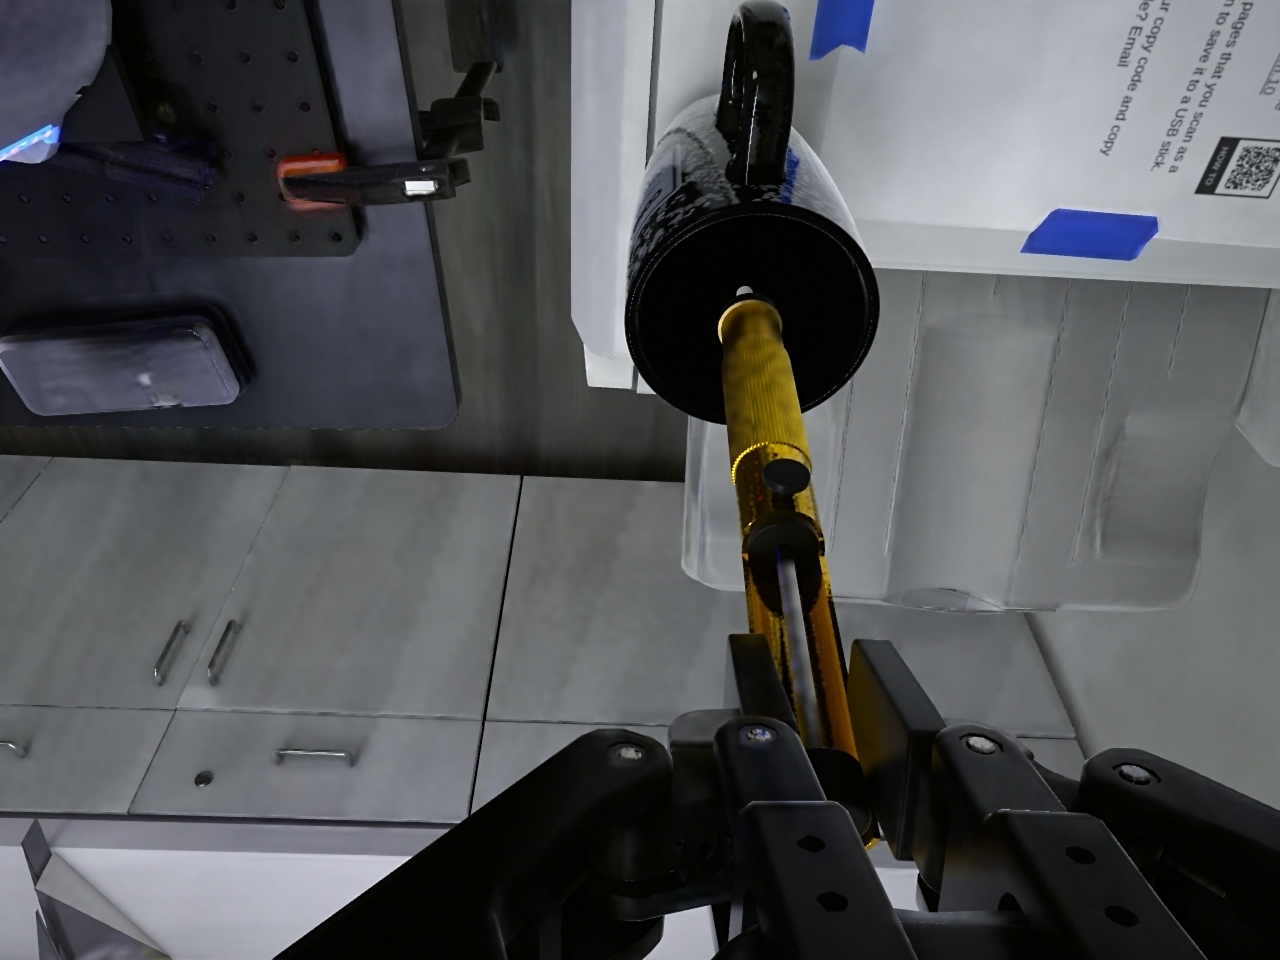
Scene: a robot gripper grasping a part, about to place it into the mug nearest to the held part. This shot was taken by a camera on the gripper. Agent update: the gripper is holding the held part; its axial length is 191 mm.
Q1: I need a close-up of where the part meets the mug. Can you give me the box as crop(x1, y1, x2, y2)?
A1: crop(520, 40, 1120, 640)
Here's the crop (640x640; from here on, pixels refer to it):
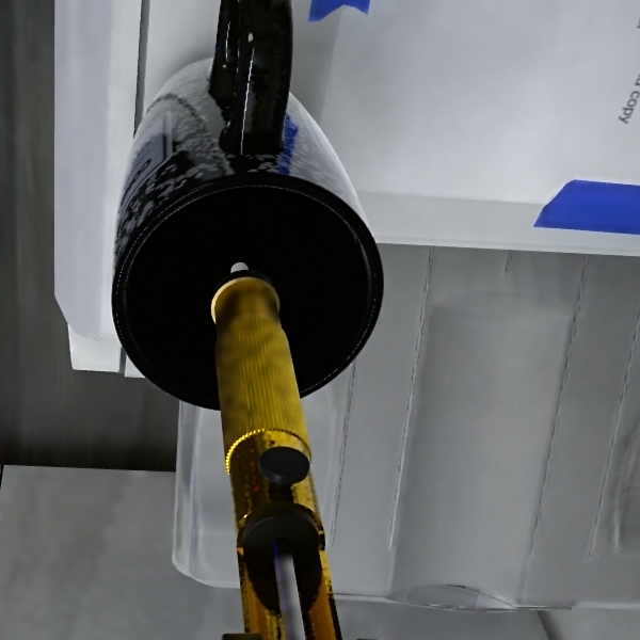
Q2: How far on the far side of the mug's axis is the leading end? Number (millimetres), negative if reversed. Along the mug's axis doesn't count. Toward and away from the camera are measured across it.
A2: -14.3
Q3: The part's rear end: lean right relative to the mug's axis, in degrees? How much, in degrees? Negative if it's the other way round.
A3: 0
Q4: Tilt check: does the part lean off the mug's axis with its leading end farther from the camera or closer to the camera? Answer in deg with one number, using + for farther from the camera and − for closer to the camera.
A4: 1
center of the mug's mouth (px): (246, 305)
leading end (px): (239, 269)
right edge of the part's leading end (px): (248, 268)
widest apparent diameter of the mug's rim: 254 px
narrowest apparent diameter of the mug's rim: 215 px
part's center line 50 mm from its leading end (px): (252, 356)
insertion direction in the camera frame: [0.01, -0.64, 0.76]
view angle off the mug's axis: 31°
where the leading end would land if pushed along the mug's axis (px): (239, 266)
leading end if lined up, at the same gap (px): (247, 308)
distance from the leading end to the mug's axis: 14.3 mm
